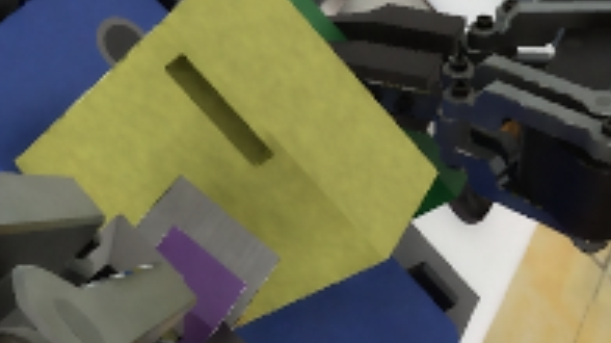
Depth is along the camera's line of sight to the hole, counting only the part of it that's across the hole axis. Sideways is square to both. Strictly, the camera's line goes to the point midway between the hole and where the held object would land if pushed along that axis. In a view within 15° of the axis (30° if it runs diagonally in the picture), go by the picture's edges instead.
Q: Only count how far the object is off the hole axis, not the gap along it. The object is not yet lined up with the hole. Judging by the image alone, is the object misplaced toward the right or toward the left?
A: Toward the right

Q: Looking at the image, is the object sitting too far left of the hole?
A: No

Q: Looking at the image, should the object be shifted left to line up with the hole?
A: Yes

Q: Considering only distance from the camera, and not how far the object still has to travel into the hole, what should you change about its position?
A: Move it closer to the camera

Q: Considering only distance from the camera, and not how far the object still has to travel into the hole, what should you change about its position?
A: Move it closer to the camera

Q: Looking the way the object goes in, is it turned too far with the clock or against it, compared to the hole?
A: Against it

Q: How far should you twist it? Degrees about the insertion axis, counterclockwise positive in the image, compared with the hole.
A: -11

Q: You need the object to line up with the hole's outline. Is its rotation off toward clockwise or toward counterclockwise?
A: It's off toward counterclockwise.

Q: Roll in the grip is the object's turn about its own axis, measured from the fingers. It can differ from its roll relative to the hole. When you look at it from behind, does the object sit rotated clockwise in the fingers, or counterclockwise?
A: counterclockwise
